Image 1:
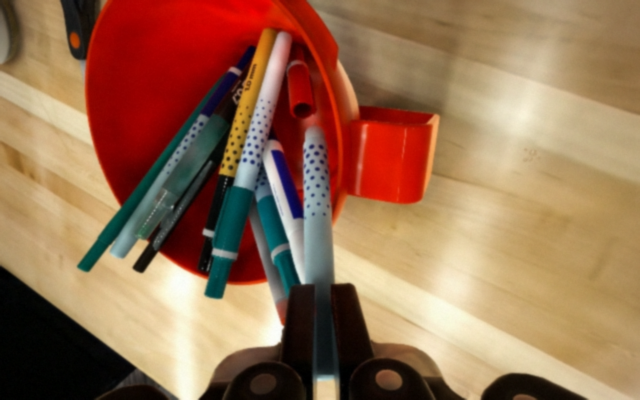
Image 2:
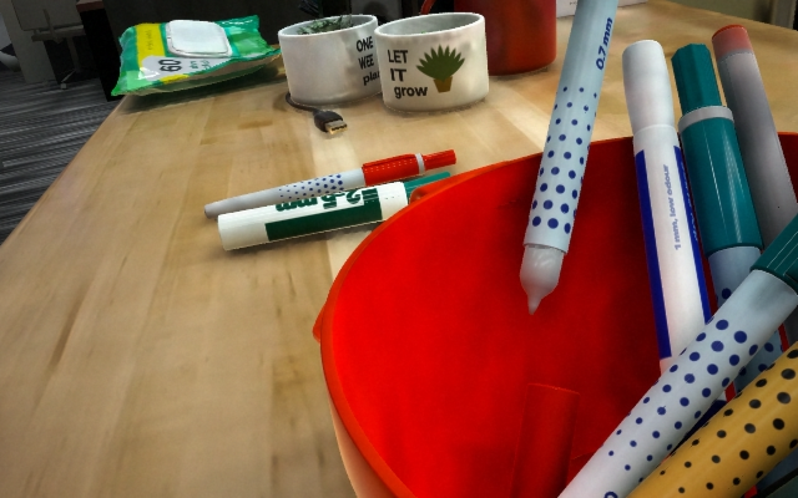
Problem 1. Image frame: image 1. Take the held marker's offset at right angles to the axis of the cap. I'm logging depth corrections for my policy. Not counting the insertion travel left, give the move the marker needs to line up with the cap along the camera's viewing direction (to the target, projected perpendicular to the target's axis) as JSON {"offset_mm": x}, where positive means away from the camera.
{"offset_mm": 6}

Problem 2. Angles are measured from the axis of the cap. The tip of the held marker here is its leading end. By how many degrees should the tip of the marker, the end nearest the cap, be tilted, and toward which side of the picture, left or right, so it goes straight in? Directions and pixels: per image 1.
4.4° to the left

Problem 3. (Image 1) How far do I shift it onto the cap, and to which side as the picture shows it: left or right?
5 mm to the left

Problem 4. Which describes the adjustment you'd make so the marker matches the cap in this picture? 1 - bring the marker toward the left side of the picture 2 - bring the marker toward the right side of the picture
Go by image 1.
1
